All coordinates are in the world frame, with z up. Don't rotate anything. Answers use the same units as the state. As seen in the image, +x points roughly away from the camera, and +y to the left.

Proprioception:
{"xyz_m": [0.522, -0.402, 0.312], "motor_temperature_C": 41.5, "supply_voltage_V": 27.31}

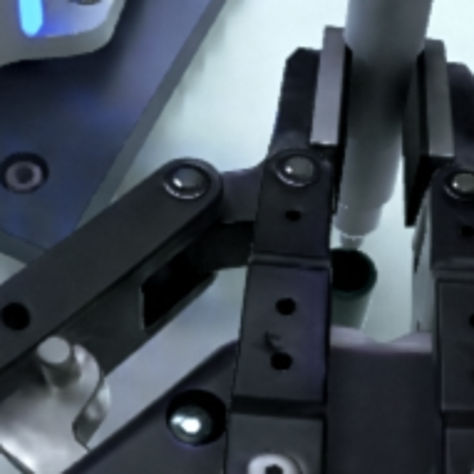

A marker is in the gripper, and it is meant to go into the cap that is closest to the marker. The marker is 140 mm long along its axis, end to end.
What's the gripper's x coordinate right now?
0.522

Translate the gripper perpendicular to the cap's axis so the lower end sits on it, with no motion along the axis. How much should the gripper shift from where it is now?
[-0.006, 0.000, 0.000]

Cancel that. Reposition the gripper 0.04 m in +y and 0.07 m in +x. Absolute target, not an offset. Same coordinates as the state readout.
[0.592, -0.362, 0.312]
